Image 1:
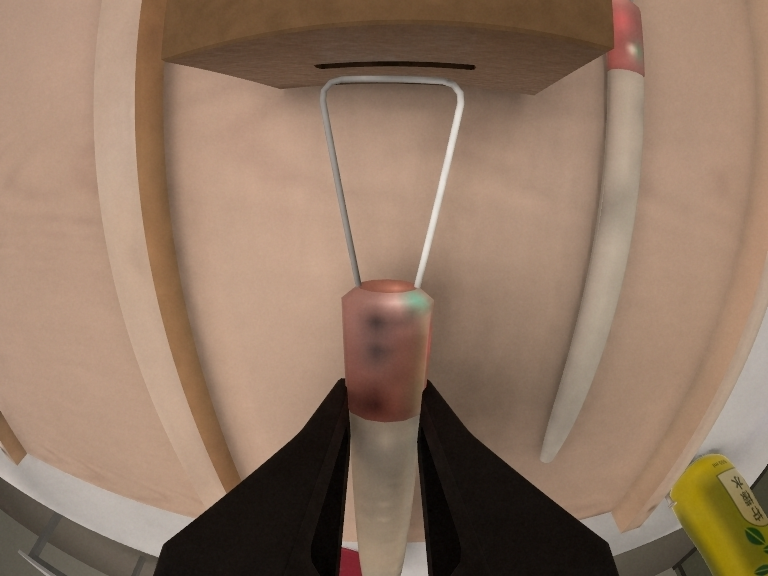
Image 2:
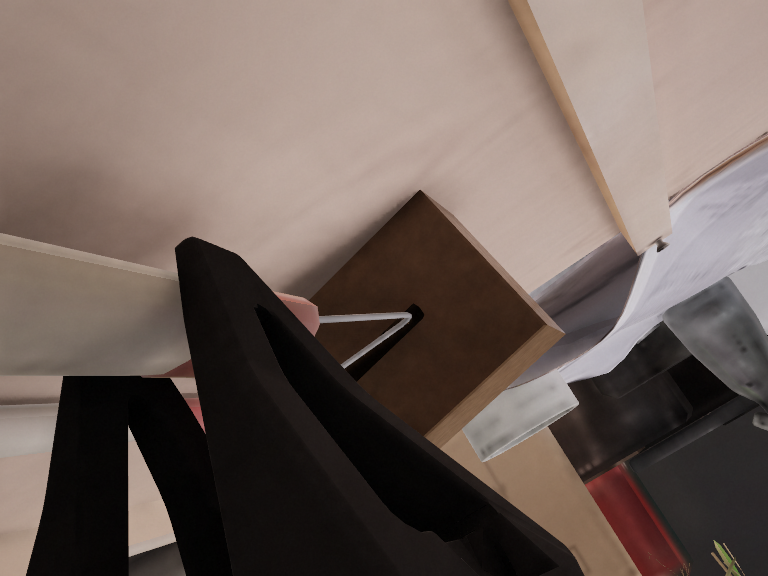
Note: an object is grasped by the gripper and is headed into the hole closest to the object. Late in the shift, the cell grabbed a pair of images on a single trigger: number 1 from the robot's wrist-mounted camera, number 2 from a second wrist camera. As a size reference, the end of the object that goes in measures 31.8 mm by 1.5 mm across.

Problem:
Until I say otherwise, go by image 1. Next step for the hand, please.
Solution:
Twist the object 9° anticlockwise, as seen from its back end. Then slide it straight in.
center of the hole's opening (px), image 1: [393, 63]
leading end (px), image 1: [392, 75]
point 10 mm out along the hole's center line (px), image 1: [391, 107]
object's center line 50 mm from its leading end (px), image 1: [388, 288]
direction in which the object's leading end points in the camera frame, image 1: [0.01, -0.92, -0.39]
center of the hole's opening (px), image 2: [374, 352]
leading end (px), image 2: [369, 348]
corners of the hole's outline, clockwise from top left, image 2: [324, 388], [414, 301], [426, 315], [335, 402]
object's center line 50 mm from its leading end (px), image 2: [281, 339]
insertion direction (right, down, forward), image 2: [0.34, 0.12, 0.93]
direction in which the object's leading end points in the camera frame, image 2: [0.36, 0.11, 0.93]
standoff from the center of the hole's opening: 2 mm
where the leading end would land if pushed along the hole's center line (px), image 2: [372, 348]
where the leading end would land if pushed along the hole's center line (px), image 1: [392, 65]
